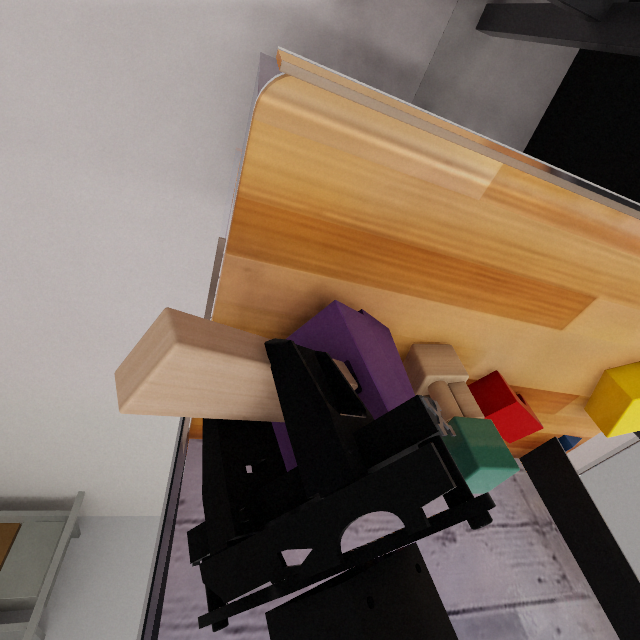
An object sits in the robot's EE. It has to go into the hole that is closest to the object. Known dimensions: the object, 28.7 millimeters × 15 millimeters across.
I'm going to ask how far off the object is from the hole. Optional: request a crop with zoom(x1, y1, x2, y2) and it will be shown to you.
zoom(70, 220, 380, 530)
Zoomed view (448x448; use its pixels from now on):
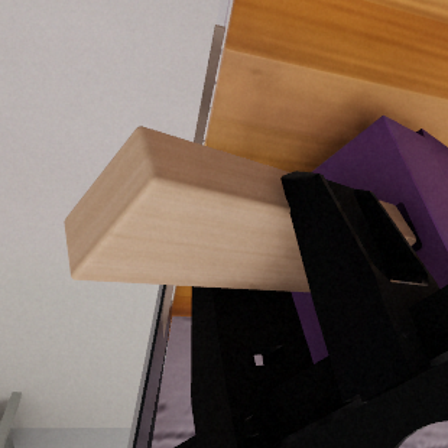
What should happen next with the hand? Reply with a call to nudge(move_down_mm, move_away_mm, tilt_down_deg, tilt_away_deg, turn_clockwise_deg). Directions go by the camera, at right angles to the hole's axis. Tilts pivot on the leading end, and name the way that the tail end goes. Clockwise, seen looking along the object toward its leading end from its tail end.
nudge(-0.9, 0.3, 0, 0, 9)
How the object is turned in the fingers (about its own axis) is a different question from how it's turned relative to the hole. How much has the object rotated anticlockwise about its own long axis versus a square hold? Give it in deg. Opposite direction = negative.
8
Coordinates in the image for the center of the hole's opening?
(376, 247)
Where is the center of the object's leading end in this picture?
(375, 249)
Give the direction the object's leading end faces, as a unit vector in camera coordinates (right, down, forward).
[0.59, 0.26, 0.76]
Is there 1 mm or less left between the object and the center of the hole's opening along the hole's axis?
Yes
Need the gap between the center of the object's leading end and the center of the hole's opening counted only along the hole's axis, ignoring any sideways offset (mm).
0.6
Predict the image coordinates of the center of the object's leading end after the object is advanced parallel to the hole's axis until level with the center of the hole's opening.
(376, 250)
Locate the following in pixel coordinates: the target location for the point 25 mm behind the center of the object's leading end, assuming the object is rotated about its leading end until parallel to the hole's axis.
(325, 241)
